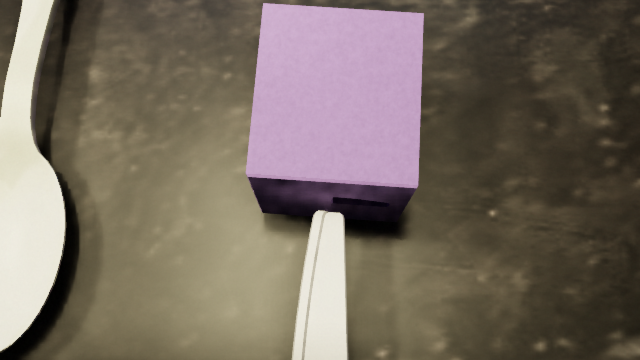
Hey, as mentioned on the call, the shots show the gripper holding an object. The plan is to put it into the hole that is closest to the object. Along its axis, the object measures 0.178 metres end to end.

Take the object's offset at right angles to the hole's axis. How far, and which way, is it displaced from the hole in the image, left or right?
7.0 mm left
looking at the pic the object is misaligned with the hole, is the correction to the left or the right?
to the right
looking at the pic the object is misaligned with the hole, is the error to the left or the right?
to the left
